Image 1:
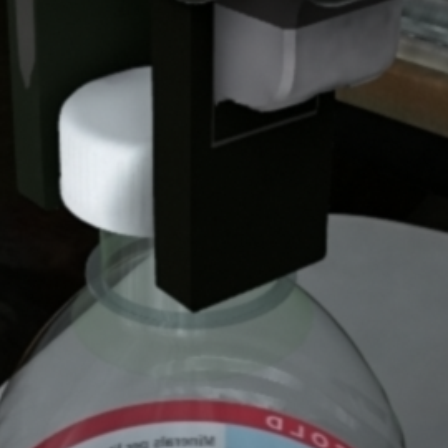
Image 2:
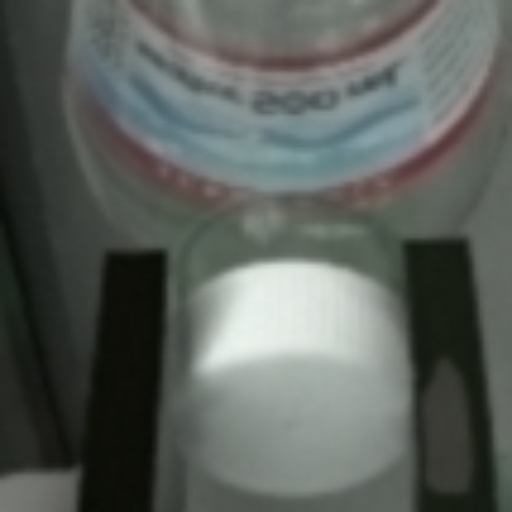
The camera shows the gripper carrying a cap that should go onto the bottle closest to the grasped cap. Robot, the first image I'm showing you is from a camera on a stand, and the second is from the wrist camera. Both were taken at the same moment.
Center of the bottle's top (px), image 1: (190, 263)
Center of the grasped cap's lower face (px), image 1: (166, 184)
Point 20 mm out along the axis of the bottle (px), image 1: (188, 127)
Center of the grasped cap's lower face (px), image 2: (292, 348)
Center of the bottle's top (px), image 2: (290, 283)
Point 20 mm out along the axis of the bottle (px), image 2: (293, 418)
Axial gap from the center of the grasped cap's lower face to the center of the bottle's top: 12.9 mm
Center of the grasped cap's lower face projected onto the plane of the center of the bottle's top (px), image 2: (291, 264)
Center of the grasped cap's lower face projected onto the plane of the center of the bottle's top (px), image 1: (169, 271)
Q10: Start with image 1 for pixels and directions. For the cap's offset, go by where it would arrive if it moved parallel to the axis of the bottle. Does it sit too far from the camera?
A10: No.
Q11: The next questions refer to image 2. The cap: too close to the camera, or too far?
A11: Too close
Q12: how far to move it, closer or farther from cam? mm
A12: farther, 3.4 mm
